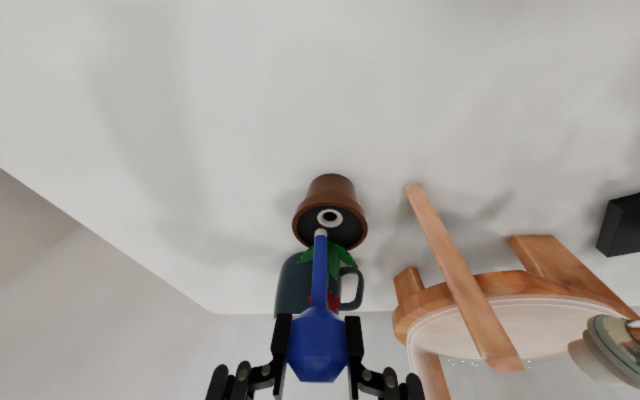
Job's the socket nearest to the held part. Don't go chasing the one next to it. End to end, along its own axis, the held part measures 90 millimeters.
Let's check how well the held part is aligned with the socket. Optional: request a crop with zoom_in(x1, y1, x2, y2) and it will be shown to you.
zoom_in(270, 180, 370, 280)
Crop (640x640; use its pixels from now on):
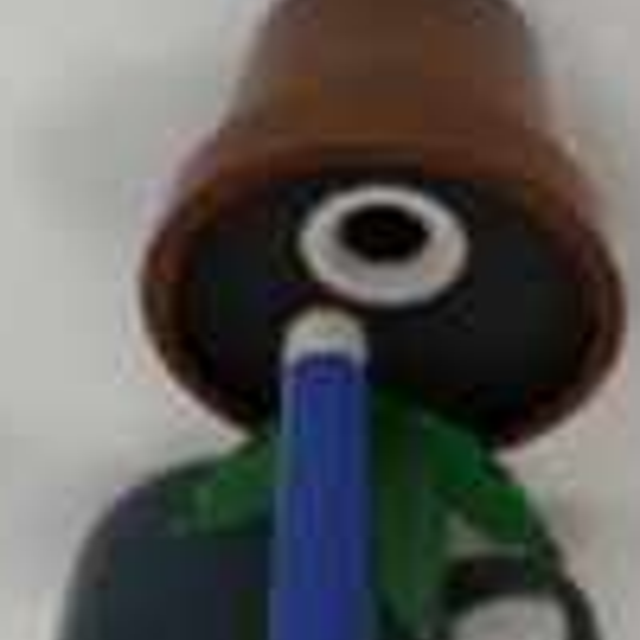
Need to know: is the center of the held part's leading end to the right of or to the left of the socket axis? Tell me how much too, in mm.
6 mm left
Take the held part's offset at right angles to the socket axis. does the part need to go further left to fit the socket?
no
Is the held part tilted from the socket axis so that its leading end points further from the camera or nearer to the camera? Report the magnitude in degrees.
4.6 degrees nearer
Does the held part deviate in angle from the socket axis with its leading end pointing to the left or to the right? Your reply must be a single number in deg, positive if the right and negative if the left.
-3.7
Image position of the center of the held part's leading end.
x=326, y=329
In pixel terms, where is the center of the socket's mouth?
x=383, y=247
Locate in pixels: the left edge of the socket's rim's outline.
x=327, y=242
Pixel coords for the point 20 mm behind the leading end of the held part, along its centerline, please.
x=322, y=470
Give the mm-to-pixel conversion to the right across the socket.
7.4
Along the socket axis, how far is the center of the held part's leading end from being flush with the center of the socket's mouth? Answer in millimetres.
15 mm
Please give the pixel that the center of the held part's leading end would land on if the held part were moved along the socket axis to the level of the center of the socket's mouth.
x=335, y=247
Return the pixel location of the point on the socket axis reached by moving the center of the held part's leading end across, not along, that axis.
x=377, y=329
